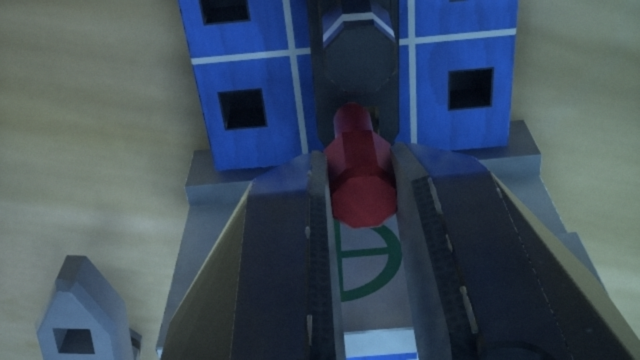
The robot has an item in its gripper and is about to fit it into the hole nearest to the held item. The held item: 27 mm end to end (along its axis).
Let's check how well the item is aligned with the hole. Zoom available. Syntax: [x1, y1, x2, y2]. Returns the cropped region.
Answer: [230, 30, 430, 230]
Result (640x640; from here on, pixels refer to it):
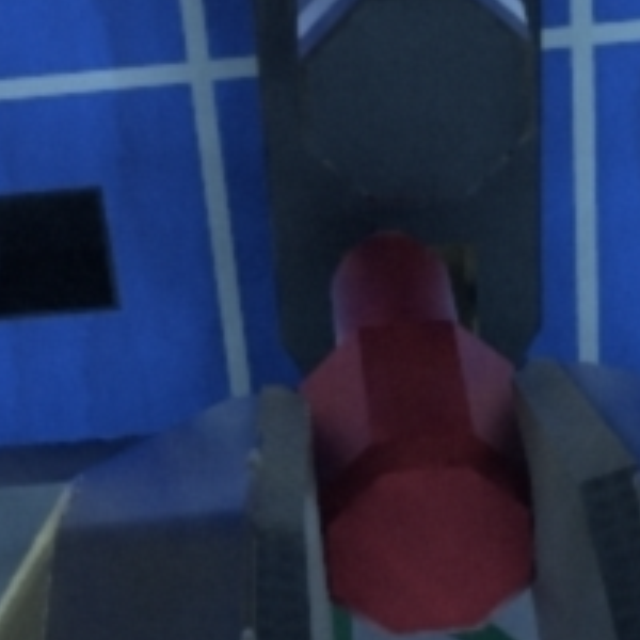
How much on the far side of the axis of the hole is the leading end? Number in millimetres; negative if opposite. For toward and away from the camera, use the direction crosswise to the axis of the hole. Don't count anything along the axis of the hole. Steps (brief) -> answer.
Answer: Leading end at (386,262), hole at (409,306)
Gap along the axis ≈ 1.2 mm
Pushed straight in, it lands at (385,251)
Its miss has a component of 56.7 px towards the camera
Scale that way ≈ 15.53 px/mm
Offset = 56.7 / 15.53 = 3.7 mm
So: -3.7
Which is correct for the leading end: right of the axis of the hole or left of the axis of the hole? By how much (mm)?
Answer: 1.0 mm left
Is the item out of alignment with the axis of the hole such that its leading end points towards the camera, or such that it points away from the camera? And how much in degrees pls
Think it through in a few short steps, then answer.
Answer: Leading end at (386,262)
20 mm back along its center line: (416,465)
If it were straight, that would be at (406,468)
The difference has a component of 2.0 px towards the camera
At about 17.25 px/mm, that's 2.0 / 17.25 = 0.1 mm
Its tail end leans asin(0.1 / 20) = 0° that way
So: 0°
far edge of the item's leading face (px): (391,303)
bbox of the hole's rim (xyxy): [338, 242, 478, 368]
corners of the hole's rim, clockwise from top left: (338,251), (476,242), (478,359), (345,368)
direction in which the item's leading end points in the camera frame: [-0.03, -0.57, 0.82]
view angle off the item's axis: 29°
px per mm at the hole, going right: 17.7
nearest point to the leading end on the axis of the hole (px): (410,317)
